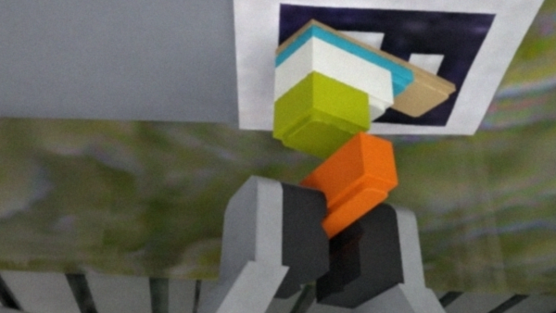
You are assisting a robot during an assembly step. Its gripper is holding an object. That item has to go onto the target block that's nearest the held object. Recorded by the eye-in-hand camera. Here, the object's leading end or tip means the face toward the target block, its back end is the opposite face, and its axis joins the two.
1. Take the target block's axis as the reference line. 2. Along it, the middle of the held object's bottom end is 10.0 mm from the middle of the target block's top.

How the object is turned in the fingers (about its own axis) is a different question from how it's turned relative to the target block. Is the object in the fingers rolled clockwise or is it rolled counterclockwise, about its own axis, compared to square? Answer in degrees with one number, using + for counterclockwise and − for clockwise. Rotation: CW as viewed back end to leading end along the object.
-6

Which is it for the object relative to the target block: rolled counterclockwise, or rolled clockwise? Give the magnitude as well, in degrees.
3 degrees counterclockwise

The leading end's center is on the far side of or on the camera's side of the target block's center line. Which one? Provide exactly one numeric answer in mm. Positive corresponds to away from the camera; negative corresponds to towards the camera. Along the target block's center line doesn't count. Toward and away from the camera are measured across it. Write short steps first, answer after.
Leading end at [329, 174], target block at [321, 140]
Gap along the axis ≈ 10.0 mm
Pushed straight on, it lands at [329, 133]
Its miss has a component of 7.7 px towards the camera
Scale that way ≈ 2.26 px/mm
Offset = 7.7 / 2.26 = 3.4 mm
Answer: -3.4

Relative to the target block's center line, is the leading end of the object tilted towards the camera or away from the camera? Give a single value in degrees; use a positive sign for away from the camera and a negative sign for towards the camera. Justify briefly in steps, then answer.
Leading end at [329, 174]
10 mm back along its center line: [333, 218]
If it were straight, that would be at [330, 220]
The difference has a component of 1.7 px towards the camera
At about 1.97 px/mm, that's 1.7 / 1.97 = 0.9 mm
Its back end leans asin(0.9 / 10) = 5° that way, so its leading end points away from the camera
Answer: 5
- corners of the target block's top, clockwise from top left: [277, 144], [314, 118], [365, 137], [327, 161]
